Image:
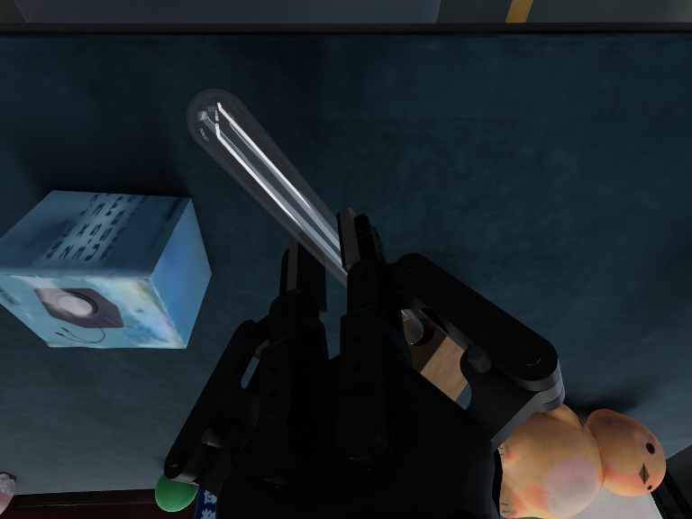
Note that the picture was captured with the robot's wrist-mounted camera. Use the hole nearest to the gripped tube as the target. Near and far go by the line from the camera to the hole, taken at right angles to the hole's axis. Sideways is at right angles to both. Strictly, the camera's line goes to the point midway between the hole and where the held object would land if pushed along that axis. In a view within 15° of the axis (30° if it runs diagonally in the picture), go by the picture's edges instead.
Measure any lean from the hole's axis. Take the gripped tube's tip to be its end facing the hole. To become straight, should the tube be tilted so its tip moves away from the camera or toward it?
It should be tilted so its tip moves toward the camera.
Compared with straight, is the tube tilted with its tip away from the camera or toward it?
It's tilted with its tip away from the camera.
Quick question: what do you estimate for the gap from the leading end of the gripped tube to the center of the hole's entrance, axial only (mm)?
14.2 mm
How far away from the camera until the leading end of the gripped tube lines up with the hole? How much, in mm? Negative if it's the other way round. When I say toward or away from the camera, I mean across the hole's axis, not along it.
5.1
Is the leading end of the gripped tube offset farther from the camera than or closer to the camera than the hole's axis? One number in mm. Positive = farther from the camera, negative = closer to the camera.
-5.1
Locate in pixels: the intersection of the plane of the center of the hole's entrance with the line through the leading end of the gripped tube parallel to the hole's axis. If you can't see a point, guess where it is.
(418, 340)
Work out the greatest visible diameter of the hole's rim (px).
31 px
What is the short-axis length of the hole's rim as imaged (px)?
25 px
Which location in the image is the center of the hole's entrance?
(420, 331)
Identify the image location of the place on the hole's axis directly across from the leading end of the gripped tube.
(412, 322)
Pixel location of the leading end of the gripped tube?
(410, 331)
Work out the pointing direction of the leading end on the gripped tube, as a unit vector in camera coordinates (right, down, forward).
[0.46, 0.51, 0.73]
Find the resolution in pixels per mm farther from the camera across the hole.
1.1
